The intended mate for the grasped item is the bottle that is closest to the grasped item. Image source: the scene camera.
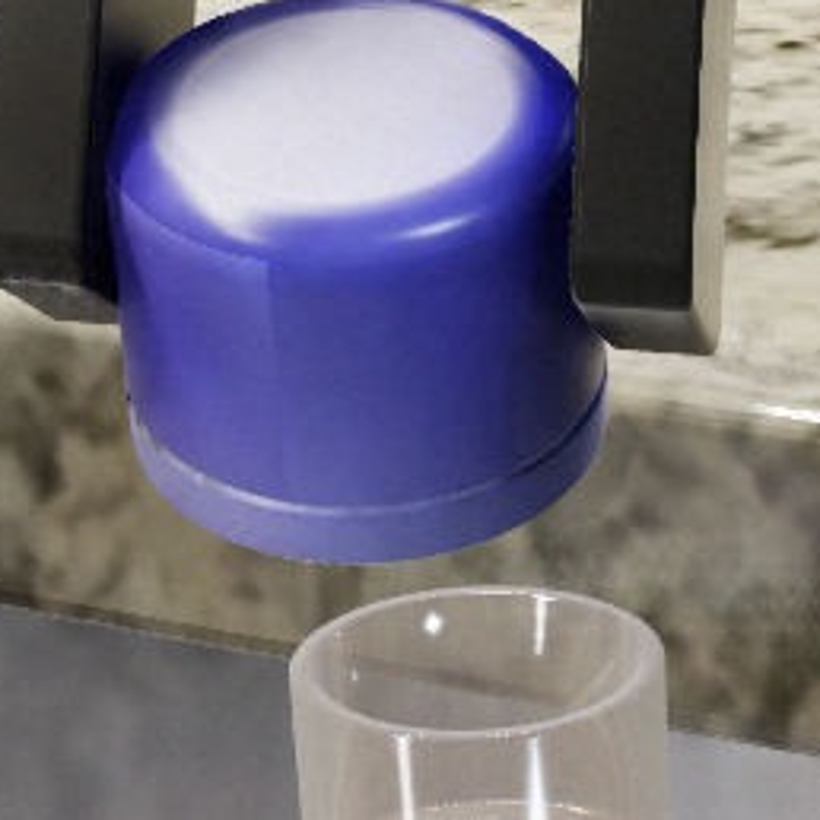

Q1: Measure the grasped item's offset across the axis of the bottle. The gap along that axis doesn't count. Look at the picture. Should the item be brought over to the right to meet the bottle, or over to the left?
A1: right

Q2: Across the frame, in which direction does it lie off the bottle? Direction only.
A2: left

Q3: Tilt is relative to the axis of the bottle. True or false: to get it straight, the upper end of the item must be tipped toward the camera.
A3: False

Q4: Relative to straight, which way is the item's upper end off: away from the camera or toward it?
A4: Its upper end is off toward the camera.

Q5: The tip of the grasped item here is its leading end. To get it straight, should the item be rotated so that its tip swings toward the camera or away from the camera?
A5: Toward the camera
